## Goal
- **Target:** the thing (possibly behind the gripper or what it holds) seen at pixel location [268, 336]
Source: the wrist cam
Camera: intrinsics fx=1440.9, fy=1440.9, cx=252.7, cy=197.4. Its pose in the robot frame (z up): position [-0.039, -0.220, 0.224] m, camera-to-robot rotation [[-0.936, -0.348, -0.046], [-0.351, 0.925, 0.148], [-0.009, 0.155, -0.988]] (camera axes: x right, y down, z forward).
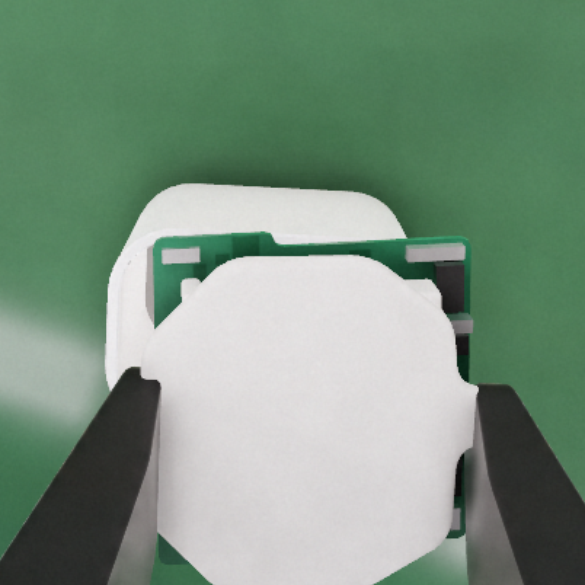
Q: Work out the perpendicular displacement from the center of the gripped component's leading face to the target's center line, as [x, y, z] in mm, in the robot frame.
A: [5.0, 0.6, 0.0]
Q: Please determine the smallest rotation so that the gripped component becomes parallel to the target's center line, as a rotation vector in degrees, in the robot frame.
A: [0, 0, 0]
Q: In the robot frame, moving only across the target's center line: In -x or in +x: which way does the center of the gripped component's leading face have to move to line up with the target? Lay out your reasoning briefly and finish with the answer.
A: Move right ≈ -4.9 mm, along [-0.94, -0.35, 0.00]
Move down in the image ≈ -1.2 mm, along [-0.35, 0.94, 0.00]
x: -4.9 × -0.94 + -1.2 × -0.35 = 5.0 mm
Answer: +x
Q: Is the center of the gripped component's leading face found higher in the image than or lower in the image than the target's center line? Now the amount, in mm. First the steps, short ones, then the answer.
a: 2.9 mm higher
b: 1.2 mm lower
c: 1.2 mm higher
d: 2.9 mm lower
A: Leading end at [311, 398], target at [268, 336]
Gap along the axis ≈ 23.7 mm
Pushed straight on, it lands at [306, 345]
Its miss has a component of 8.6 px down in the image
Scale that way ≈ 7.45 px/mm
Offset = 8.6 / 7.45 = 1.2 mm
Answer: b
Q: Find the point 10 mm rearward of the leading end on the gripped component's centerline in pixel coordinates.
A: [314, 425]
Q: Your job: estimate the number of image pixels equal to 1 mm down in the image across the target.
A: 7.5
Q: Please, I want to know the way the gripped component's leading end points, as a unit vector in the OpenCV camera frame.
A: [0.01, -0.15, 0.99]
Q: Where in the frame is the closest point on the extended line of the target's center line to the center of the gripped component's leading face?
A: [268, 388]
